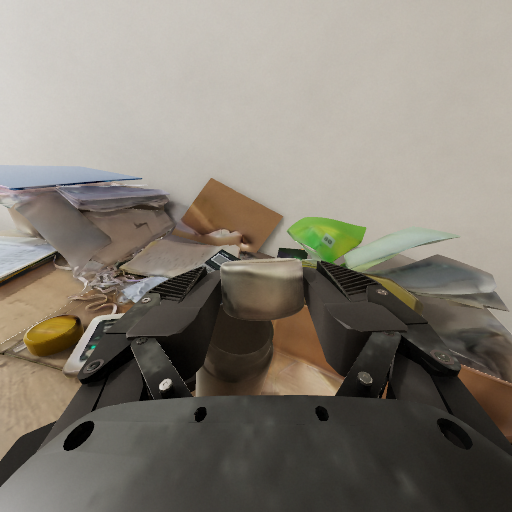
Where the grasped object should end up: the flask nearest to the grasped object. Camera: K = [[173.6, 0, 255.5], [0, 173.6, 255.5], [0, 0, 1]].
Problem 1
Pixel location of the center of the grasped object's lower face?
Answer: [263, 305]
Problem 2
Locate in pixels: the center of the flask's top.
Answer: [239, 325]
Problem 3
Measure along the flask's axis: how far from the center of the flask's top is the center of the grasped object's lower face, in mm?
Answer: 14.7 mm
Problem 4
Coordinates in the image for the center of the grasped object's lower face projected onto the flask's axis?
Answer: [241, 311]
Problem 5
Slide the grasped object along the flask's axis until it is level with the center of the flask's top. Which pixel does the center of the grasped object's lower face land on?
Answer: [260, 319]
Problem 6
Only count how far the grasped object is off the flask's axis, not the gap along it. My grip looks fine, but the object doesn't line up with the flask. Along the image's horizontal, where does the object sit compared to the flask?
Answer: To the right of it.
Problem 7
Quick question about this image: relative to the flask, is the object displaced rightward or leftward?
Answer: It's displaced rightward.
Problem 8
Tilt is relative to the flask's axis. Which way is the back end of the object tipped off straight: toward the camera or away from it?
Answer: The back end is tipped away from the camera.
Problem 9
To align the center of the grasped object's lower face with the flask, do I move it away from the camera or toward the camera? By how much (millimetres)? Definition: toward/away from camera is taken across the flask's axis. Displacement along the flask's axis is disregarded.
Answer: toward, 10.3 mm
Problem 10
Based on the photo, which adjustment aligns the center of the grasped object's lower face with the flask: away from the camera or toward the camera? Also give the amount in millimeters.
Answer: toward, 10.3 mm
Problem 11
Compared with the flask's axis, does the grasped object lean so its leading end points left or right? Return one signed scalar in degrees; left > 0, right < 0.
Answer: -14
